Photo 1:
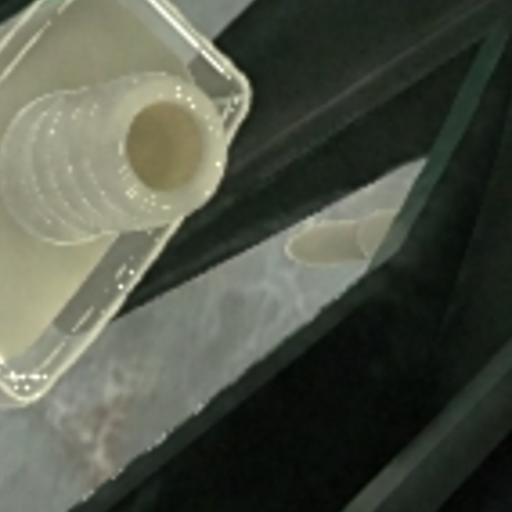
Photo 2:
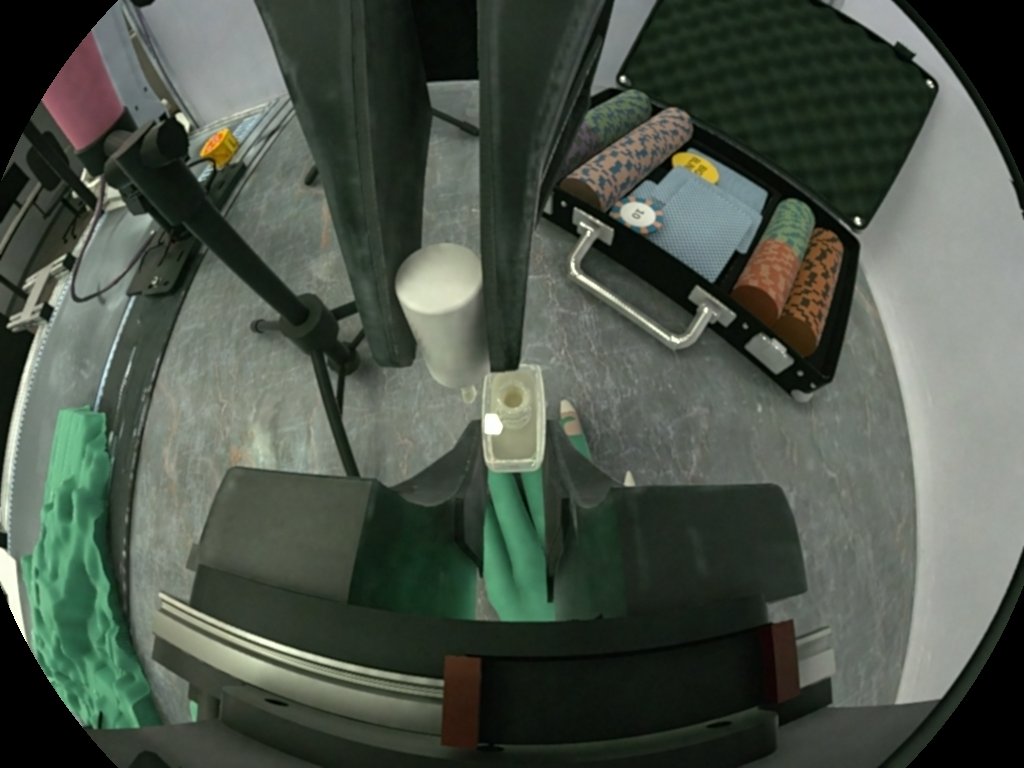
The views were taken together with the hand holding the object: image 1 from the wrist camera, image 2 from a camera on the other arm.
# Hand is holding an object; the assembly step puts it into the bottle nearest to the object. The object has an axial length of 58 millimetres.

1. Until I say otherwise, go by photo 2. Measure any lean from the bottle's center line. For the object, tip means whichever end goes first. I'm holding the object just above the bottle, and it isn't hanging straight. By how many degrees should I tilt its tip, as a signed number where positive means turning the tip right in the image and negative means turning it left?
3°

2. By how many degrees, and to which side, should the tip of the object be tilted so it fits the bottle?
3° to the right

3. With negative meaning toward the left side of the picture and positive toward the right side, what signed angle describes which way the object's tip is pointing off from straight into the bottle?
-3°

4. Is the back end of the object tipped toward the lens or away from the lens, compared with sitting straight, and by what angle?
Away from the lens, 3°

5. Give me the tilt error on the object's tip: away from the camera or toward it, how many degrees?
Toward the camera, 3°

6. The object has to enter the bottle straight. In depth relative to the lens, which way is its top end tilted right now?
Away from the lens

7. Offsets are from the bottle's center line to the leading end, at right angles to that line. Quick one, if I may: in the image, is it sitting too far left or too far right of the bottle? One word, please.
left
